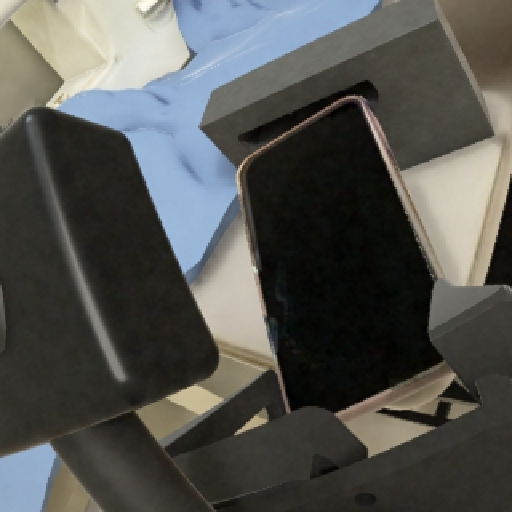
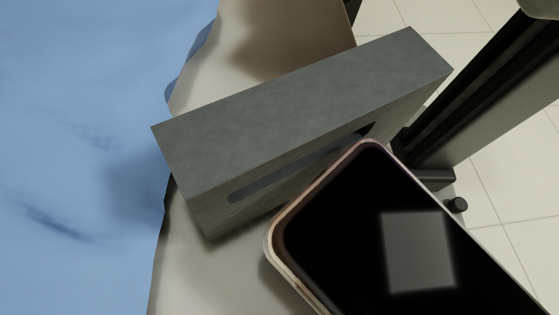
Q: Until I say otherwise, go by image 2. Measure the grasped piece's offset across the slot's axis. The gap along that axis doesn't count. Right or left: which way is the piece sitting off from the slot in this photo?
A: left
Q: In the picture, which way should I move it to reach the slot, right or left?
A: right
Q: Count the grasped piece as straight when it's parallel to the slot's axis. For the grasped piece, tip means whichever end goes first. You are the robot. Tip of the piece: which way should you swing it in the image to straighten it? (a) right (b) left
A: a
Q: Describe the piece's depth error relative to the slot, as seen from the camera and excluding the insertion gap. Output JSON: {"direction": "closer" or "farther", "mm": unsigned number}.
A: {"direction": "closer", "mm": 2}
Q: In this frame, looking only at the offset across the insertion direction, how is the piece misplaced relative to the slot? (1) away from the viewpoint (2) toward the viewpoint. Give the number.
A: 2
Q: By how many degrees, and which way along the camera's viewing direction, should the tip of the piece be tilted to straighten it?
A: 12° away from the camera
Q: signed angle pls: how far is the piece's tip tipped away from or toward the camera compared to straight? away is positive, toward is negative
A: -12°
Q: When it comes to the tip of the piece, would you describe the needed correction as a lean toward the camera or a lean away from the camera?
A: Away
